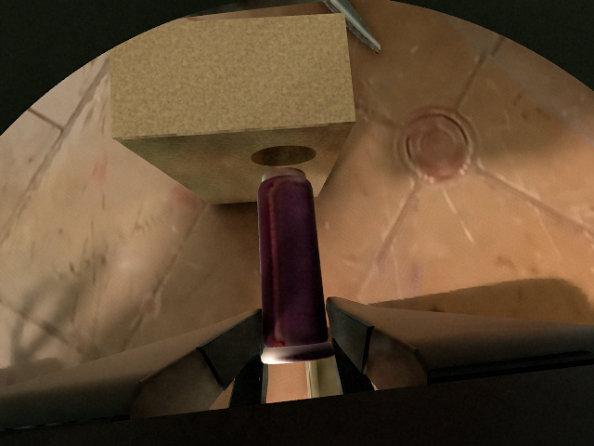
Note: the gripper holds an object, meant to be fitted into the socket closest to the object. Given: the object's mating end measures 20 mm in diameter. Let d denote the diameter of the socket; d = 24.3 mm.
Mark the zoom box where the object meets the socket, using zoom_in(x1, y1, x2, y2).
zoom_in(90, 86, 450, 446)
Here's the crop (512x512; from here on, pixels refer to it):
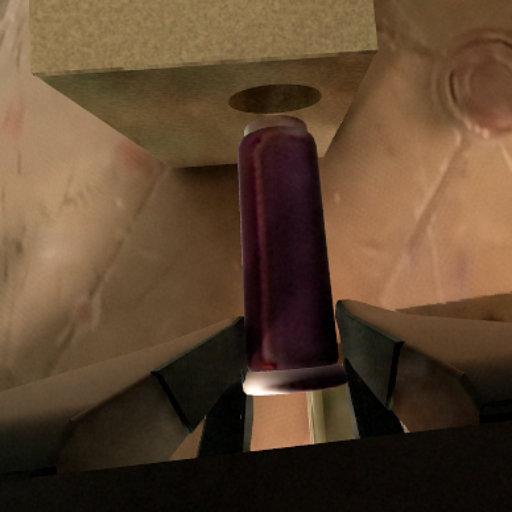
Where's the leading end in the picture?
(275, 129)
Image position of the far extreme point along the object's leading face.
(276, 142)
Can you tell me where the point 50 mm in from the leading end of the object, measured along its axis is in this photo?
(290, 332)
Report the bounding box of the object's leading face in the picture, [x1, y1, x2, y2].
[244, 114, 307, 142]
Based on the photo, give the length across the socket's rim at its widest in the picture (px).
94 px
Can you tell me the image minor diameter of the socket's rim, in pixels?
29 px
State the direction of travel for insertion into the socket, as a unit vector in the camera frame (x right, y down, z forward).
[-0.08, -0.99, 0.10]
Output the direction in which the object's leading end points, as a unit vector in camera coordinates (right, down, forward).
[-0.08, -0.95, 0.31]
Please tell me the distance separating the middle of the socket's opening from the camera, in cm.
12.1 cm
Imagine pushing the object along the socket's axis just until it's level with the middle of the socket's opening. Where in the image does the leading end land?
(273, 99)
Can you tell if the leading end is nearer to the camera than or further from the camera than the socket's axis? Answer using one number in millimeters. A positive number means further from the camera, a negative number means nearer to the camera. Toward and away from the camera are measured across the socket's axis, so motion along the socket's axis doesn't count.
-0.4
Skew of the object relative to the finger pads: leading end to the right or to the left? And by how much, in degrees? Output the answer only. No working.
Right, 2°
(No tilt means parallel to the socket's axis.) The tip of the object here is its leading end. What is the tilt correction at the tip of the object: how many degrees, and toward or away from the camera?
12° toward the camera
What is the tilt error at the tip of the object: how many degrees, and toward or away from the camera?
12° away from the camera
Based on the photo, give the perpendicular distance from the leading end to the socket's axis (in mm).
0.6 mm
